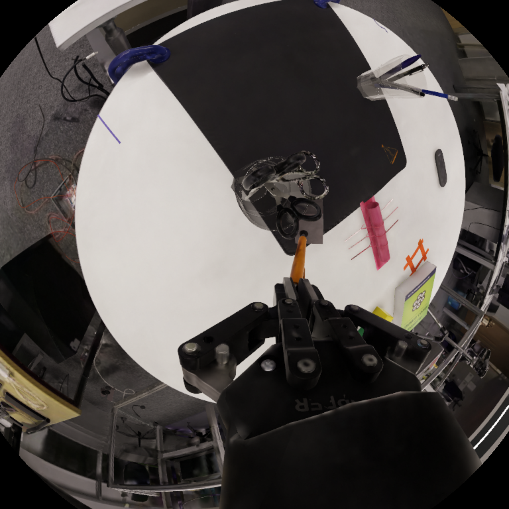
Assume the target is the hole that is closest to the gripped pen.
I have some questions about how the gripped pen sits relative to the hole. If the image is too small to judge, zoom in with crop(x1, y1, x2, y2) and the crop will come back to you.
crop(260, 190, 360, 290)
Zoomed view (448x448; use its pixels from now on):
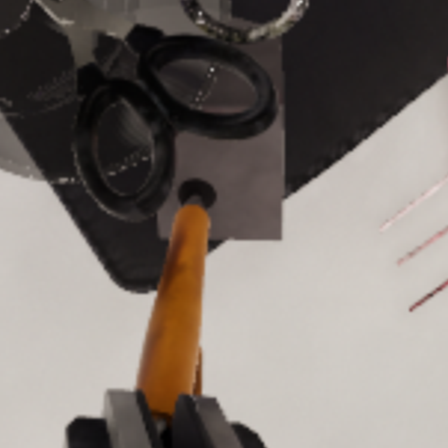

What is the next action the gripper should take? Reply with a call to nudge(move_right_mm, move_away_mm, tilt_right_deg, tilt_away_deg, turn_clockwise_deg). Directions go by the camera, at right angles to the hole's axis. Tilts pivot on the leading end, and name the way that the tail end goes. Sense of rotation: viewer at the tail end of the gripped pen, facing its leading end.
nudge(0.2, 0.4, 0, 15, 0)
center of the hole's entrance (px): (196, 195)
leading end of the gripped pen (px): (195, 198)
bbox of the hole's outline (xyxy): [177, 178, 216, 211]
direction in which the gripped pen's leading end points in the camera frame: [0.26, -0.44, 0.86]
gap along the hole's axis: 2.3 mm
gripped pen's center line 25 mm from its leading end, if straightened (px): (188, 251)
